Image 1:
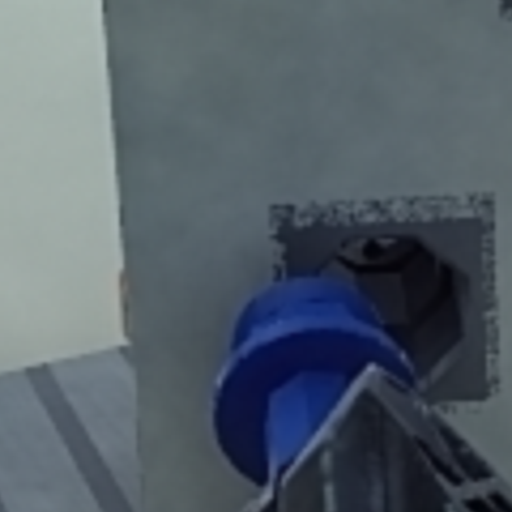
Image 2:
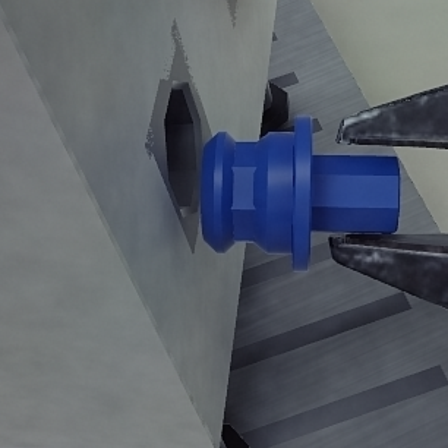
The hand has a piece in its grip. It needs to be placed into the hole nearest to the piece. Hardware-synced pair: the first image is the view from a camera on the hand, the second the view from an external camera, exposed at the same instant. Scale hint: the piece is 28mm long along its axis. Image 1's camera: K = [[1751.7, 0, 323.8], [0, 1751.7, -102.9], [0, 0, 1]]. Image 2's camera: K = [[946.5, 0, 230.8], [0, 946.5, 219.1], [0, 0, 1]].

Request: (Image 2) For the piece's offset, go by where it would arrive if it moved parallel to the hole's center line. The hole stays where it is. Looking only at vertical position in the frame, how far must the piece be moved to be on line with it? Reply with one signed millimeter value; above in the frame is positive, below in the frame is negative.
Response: +7 mm
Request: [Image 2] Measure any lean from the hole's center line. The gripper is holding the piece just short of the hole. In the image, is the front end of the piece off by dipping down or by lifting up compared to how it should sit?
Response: up
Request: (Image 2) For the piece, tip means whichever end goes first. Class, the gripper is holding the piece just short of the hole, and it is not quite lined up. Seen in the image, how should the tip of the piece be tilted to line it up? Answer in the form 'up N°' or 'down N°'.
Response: down 4°
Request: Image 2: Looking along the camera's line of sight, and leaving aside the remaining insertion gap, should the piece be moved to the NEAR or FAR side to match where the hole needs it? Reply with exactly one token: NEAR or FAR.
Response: FAR
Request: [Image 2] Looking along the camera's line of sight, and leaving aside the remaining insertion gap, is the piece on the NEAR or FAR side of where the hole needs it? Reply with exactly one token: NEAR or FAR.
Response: NEAR
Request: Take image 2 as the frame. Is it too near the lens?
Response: Yes
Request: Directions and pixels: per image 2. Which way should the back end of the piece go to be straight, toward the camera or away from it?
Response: Toward the camera, by 9°.
